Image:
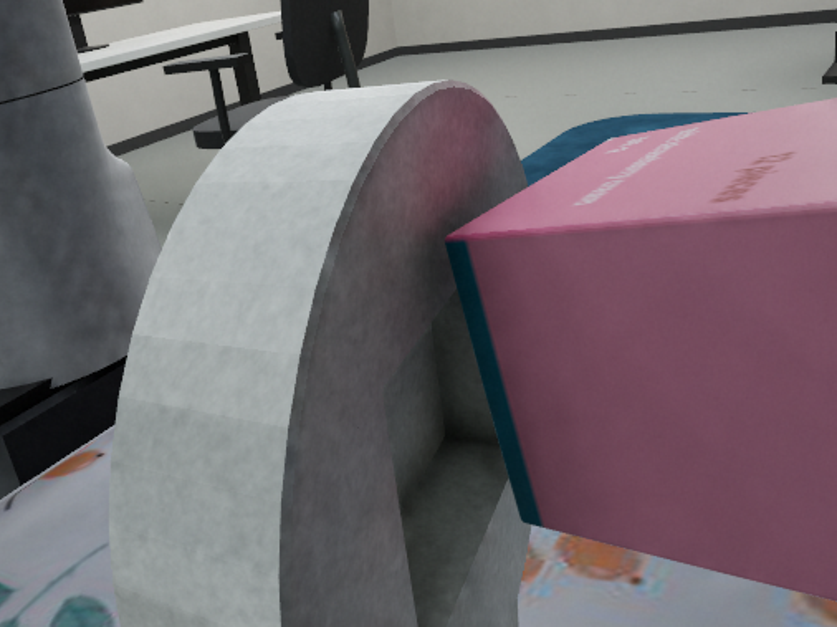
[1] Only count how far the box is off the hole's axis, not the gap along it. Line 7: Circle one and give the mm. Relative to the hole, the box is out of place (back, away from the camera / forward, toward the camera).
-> Back, away from the camera, 6.2 mm
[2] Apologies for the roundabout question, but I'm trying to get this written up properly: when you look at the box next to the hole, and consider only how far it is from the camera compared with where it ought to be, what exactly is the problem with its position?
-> It's too far from the camera
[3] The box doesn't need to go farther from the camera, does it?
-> No, it doesn't.
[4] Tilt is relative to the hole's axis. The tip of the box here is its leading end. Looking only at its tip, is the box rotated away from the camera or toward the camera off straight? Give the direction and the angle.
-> Away from the camera, 20°
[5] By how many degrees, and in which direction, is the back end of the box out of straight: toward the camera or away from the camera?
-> 20°, toward the camera
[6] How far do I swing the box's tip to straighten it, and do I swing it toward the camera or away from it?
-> 20°, toward the camera
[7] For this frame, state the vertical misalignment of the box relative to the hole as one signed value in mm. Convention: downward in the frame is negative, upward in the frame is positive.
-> +19.9 mm
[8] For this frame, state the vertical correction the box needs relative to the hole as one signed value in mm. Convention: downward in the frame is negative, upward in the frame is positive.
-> -19.9 mm
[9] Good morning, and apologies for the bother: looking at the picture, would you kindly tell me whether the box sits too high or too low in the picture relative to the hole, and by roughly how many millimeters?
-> Too high, by 19.9 mm
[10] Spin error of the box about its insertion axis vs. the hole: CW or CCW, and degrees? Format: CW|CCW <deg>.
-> CW 2
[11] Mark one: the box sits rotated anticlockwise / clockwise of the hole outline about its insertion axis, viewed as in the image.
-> clockwise
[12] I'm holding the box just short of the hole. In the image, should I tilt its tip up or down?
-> Up
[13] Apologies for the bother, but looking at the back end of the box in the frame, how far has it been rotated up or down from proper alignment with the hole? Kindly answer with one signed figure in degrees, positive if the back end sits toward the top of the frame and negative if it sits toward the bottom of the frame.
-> +2°
